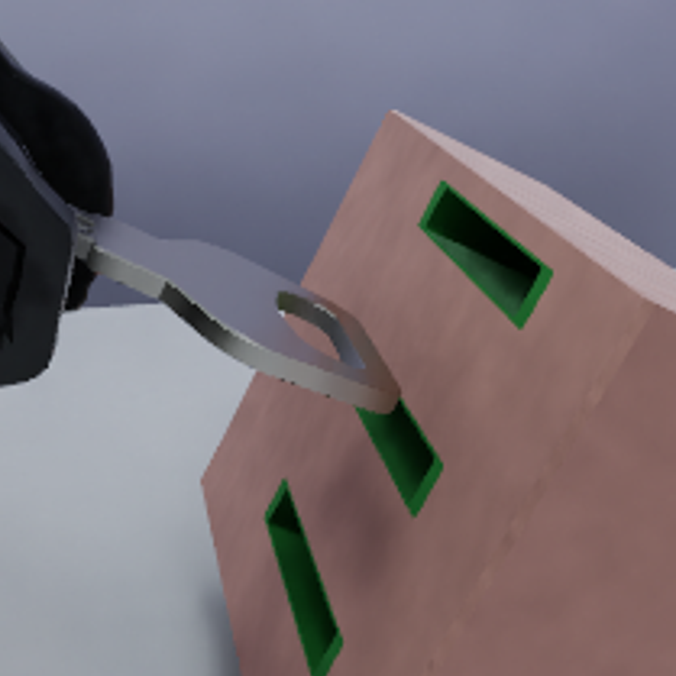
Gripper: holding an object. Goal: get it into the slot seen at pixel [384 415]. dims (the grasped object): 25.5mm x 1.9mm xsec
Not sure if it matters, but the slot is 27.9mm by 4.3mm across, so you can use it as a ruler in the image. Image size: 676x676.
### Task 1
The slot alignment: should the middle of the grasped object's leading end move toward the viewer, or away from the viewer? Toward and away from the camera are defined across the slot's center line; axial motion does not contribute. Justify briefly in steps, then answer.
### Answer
Leading end at (375, 363), slot at (384, 415)
Gap along the axis ≈ 5.0 mm
Pushed straight in, it lands at (428, 386)
Its miss has a component of 29.2 px toward the viewer
Scale that way ≈ 4.3 px/mm
Offset = 29.2 / 4.3 = 6.8 mm
So: away

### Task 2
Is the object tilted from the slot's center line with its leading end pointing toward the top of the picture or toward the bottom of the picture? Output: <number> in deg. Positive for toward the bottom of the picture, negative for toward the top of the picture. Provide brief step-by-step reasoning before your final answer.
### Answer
Leading end at (375, 363)
20 mm back along its center line: (154, 265)
If it were straight, that would be at (153, 266)
The difference has a component of 1.2 px toward the top of the picture
At about 12.89 px/mm, that's 1.2 / 12.89 = 0.1 mm
Its back end leans asin(0.1 / 20) = 0° that way
So: 0

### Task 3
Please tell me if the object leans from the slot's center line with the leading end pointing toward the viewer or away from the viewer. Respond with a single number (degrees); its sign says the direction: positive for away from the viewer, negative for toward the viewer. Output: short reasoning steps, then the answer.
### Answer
If it were straight, the object would be seen about 70° from end-on
It's seen about 70° from end-on
Its back end leans 70 - 70 = 0°
So: 0

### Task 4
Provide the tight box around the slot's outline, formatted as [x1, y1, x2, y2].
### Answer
[343, 342, 435, 504]

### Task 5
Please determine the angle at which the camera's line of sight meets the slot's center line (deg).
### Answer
69

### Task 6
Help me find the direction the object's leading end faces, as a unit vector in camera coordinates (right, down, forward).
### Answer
[0.89, 0.37, 0.28]

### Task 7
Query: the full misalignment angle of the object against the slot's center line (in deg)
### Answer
0
